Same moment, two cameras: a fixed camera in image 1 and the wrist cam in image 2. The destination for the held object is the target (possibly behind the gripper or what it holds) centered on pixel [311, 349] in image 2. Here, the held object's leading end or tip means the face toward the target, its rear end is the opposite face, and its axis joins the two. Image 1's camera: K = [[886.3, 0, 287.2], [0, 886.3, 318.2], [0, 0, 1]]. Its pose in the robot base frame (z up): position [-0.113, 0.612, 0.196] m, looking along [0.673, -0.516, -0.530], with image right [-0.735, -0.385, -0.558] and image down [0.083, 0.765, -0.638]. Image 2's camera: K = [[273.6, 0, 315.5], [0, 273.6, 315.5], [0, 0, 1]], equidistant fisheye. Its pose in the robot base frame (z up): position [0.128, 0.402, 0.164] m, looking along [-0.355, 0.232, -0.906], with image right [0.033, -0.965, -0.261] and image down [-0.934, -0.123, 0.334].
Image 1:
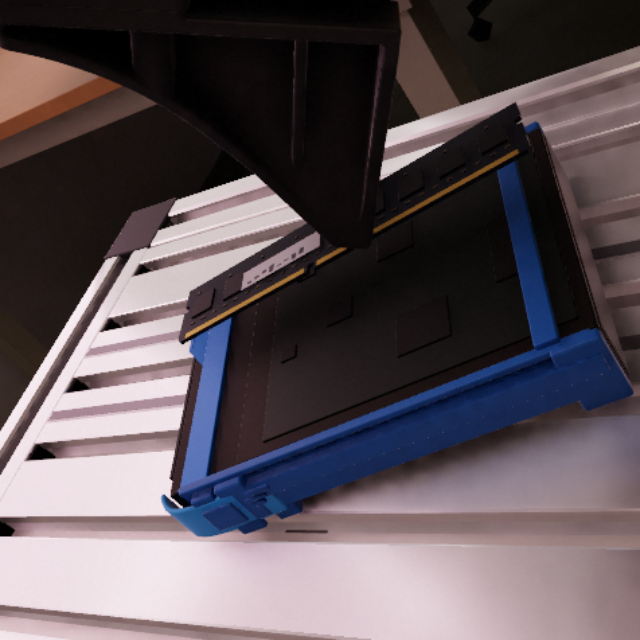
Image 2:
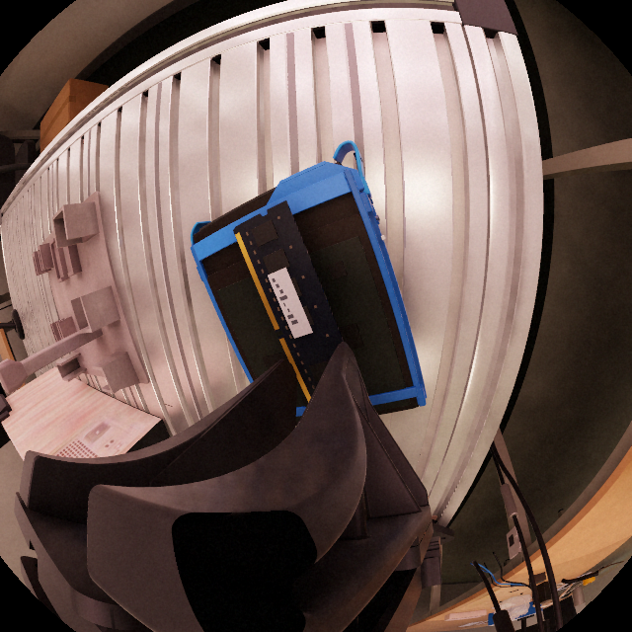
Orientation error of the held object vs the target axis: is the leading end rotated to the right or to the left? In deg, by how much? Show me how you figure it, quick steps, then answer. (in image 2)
Leading end at (313, 343)
10 mm back along its center line: (307, 351)
If it were straight, that would be at (307, 352)
The difference has a component of 0.6 px to the right
At about 2.12 px/mm, that's 0.6 / 2.12 = 0.3 mm
Its rear end leans asin(0.3 / 10) = 2° that way, so its leading end points to the left
Answer: 2 deg left

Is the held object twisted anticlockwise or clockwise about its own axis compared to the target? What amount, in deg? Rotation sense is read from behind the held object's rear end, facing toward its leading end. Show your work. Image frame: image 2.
Across its leading end, its midline runs from (259, 214) to (356, 444)
Matched to the target, that would run from (264, 212) to (353, 444)
So it's rolled about 2° anticlockwise
Answer: 2 deg anticlockwise

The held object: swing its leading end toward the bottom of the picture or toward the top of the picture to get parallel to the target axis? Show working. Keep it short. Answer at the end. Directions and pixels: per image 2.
Leading end at (313, 343)
10 mm back along its center line: (307, 351)
If it were straight, that would be at (307, 352)
The difference has a component of 1.1 px toward the top of the picture
At about 1.94 px/mm, that's 1.1 / 1.94 = 0.6 mm
Its rear end leans asin(0.6 / 10) = 3° that way, so its leading end points toward the bottom of the picture
Answer: up

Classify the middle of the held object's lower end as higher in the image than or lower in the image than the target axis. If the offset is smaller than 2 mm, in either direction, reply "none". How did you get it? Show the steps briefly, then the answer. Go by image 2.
Leading end at (313, 343), target at (311, 349)
Gap along the axis ≈ 19.2 mm
Pushed straight on, it lands at (322, 328)
Its miss has a component of 22.8 px toward the top of the picture
Scale that way ≈ 1.61 px/mm
Offset = 22.8 / 1.61 = 14.2 mm
Answer: higher

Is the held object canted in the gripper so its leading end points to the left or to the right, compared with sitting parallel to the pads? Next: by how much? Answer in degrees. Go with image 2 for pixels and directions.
Unclear from this view: probably between 21 deg left and 11 deg right. A closer look or another angle would help.
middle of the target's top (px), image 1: (400, 280)
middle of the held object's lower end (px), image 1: (341, 234)
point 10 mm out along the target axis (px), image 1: (384, 260)
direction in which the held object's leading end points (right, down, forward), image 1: [0.59, 0.65, 0.48]
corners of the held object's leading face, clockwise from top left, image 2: (234, 228), (287, 200), (381, 439), (332, 447)
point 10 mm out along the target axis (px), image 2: (306, 358)
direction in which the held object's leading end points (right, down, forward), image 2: [0.23, -0.28, 0.93]
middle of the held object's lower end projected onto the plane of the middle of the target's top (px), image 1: (371, 272)

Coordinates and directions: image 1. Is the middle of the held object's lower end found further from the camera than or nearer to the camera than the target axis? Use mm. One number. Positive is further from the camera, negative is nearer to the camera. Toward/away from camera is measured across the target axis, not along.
14.3
